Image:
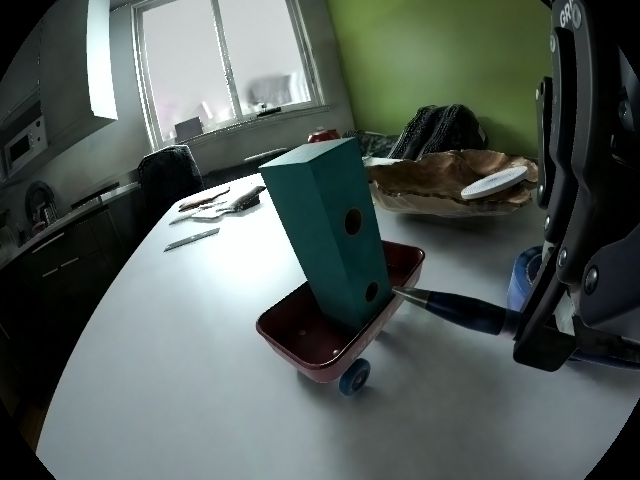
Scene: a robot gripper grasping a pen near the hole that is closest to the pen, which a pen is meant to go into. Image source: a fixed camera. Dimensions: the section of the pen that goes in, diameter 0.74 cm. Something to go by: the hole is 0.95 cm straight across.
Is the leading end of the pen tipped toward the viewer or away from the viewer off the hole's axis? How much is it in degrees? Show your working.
If it were straight, the pen would be seen about 65° from end-on
It's seen about 76° from end-on
Its tail end leans 76 - 65 = 11° away from the viewer, so its leading end points toward the viewer
Final answer: 11° toward
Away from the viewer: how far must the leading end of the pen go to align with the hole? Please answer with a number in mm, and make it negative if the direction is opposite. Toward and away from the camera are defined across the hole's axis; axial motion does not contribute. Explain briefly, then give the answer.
Leading end at (392, 289), hole at (371, 291)
Gap along the axis ≈ 10.7 mm
Pushed straight in, it lands at (370, 281)
Its miss has a component of 4.2 px toward the viewer
Scale that way ≈ 1.15 px/mm
Offset = 4.2 / 1.15 = 3.7 mm
Final answer: 3.7
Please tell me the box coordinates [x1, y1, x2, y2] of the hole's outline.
[365, 281, 377, 302]
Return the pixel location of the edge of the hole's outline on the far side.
(376, 293)
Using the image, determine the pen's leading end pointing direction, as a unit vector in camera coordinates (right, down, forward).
[-0.80, -0.22, 0.55]
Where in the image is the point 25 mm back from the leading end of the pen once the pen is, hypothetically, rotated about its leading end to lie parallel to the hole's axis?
(451, 307)
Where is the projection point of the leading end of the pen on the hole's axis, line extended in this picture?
(393, 299)
